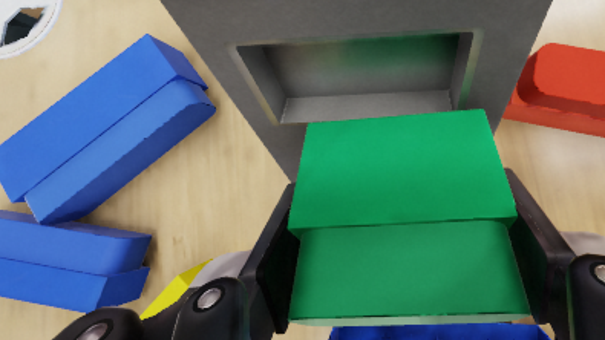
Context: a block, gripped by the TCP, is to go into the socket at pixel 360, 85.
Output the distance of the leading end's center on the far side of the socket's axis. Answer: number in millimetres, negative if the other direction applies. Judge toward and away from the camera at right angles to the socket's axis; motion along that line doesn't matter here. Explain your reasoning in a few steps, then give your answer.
Leading end at (396, 141), socket at (360, 85)
Gap along the axis ≈ 4.4 mm
Pushed straight in, it lands at (396, 132)
Its miss has a component of 46.7 px to the far side
Scale that way ≈ 1.77 px/mm
Offset = 46.7 / 1.77 = 26.4 mm
Final answer: 26.4
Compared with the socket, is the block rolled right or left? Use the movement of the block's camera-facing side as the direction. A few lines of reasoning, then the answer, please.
Across its leading end, its midline runs from (319, 146) to (477, 135)
Matched to the socket, that would run from (318, 144) to (477, 137)
So it's rolled about 3° left
Final answer: left
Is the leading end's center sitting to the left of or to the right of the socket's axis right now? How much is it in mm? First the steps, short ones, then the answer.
Leading end at (396, 141), socket at (360, 85)
Gap along the axis ≈ 4.4 mm
Pushed straight in, it lands at (396, 132)
Its miss has a component of 35.2 px right
Scale that way ≈ 2.72 px/mm
Offset = 35.2 / 2.72 = 12.9 mm
Final answer: 12.9 mm right
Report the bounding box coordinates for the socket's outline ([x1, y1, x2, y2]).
[234, 31, 474, 123]
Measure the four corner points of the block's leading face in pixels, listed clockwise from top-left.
(306, 122), (484, 108), (472, 156), (329, 166)
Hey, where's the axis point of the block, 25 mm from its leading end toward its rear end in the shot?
(400, 201)
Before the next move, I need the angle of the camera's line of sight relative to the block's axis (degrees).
54
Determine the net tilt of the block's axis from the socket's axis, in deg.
1
